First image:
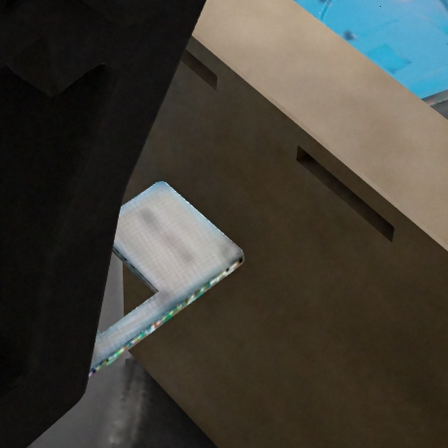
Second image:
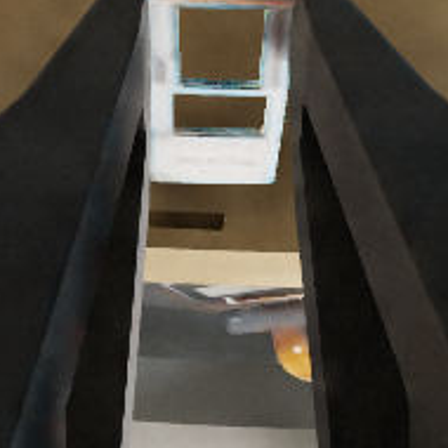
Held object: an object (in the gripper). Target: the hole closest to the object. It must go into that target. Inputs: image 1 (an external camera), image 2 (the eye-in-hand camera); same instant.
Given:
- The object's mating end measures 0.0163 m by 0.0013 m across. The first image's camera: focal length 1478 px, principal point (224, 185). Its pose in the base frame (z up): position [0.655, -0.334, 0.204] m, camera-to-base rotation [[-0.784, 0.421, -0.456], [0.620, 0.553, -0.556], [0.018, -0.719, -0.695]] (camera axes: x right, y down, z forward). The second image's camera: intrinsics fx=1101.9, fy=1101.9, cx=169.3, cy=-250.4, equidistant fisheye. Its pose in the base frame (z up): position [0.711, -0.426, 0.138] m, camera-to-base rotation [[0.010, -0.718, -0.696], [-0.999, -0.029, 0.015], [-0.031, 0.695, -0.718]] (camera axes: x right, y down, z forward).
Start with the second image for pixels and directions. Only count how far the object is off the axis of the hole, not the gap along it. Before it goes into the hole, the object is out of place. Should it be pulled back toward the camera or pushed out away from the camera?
Pushed out

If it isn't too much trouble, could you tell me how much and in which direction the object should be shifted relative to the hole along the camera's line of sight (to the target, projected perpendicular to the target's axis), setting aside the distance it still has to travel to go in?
1 mm away from the camera

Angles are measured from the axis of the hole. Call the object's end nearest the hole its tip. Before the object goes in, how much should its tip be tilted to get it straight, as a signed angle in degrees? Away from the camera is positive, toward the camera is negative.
+10°

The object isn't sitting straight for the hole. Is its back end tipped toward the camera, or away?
Away

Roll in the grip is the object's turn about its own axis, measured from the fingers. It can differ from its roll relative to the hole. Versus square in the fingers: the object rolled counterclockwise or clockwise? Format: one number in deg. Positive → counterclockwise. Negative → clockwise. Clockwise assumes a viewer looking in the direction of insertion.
-1

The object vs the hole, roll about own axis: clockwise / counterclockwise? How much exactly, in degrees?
Counterclockwise, 1°

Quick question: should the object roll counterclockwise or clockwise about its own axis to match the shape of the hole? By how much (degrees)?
Clockwise, 1°
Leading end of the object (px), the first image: (205, 217)
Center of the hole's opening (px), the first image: (343, 192)
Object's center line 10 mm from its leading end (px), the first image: (137, 263)
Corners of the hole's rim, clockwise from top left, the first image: (297, 144), (394, 227), (392, 242), (296, 160)
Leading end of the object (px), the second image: (211, 180)
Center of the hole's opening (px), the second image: (162, 219)
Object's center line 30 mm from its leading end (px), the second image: (224, 30)
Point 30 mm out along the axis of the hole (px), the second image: (163, 127)
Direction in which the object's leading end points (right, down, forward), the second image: [-0.02, 0.82, 0.57]
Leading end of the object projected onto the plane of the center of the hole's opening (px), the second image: (206, 225)
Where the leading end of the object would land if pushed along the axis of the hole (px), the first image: (310, 159)

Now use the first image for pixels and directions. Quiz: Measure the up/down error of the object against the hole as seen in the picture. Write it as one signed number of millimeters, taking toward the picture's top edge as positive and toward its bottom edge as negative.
+5 mm

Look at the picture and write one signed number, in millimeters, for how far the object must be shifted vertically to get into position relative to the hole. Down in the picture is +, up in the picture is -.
+5 mm
